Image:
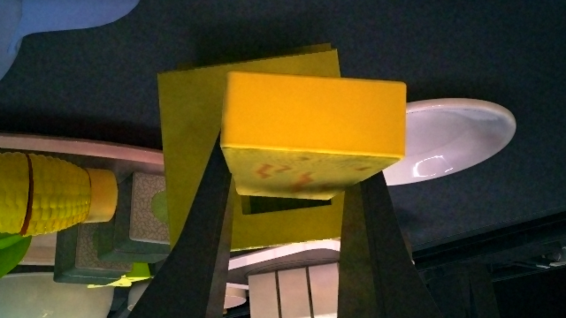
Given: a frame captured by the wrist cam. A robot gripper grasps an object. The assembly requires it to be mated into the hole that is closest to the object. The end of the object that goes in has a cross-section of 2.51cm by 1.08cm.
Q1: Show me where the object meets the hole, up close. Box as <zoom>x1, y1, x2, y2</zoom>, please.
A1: <zoom>150, 30, 380, 260</zoom>
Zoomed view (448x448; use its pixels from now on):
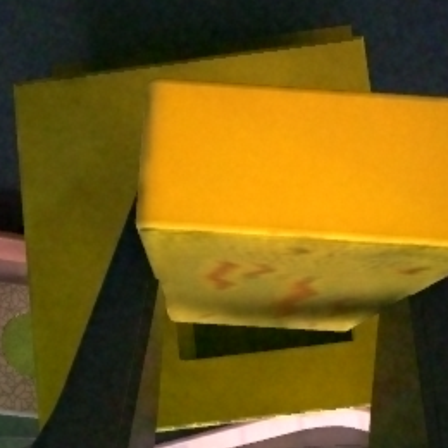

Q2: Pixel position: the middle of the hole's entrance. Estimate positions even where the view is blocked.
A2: [262, 309]

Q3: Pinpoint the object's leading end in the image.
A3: [260, 288]

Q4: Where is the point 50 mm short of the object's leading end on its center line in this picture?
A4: [290, 227]

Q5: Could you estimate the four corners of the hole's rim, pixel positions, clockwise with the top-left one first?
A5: [171, 279], [345, 258], [356, 340], [179, 361]

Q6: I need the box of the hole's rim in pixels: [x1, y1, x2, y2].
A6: [171, 258, 356, 361]

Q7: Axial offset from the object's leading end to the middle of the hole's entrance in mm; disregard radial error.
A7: Unclear when looking along the axis: roughly 0 to 17 mm. A look from the side would help.

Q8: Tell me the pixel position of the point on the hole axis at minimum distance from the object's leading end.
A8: [257, 300]

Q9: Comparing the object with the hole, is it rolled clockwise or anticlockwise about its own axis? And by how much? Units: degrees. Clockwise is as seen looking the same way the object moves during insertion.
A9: Clockwise, 10°

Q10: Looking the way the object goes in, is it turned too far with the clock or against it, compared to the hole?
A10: With it

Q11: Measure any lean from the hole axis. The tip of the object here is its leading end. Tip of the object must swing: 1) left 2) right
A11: 2

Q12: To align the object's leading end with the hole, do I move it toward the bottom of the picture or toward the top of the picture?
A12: Down

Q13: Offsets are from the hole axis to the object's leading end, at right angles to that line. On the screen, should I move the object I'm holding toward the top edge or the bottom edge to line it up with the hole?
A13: bottom

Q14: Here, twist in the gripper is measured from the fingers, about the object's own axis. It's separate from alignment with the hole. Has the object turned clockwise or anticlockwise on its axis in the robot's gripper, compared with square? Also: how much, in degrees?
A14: Anticlockwise, 1°

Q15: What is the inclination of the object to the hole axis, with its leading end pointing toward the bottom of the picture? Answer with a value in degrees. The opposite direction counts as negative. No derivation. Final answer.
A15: -1

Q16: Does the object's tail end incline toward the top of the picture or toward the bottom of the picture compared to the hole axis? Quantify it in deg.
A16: Down, 1°
